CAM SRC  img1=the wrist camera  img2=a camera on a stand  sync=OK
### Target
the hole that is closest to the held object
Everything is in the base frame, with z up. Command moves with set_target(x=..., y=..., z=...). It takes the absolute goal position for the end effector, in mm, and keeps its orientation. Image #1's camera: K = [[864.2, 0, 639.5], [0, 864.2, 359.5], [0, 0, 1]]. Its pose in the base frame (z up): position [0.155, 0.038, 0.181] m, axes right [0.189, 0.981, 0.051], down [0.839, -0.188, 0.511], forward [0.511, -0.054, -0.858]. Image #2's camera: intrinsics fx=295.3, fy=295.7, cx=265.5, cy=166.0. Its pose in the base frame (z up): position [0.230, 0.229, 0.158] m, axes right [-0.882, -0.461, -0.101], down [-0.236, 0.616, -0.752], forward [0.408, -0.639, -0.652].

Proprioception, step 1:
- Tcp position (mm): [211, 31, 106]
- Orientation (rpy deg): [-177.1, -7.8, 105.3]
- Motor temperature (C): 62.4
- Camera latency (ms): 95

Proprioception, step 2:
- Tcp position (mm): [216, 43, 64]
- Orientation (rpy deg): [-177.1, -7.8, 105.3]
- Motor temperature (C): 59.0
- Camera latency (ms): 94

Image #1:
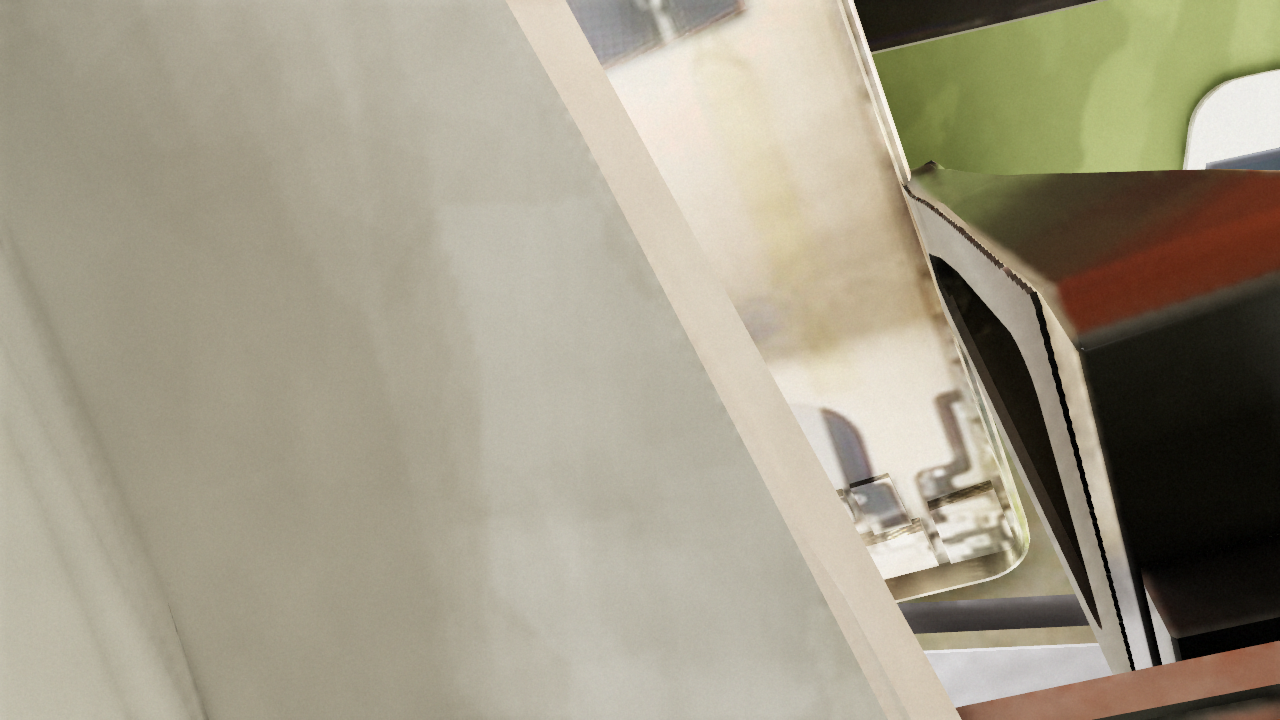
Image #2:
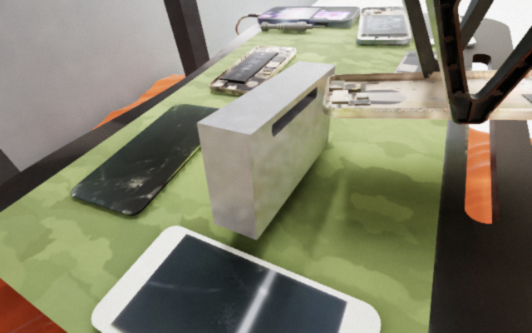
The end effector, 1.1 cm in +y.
set_target(x=216, y=54, z=64)

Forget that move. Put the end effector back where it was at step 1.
set_target(x=211, y=31, z=106)
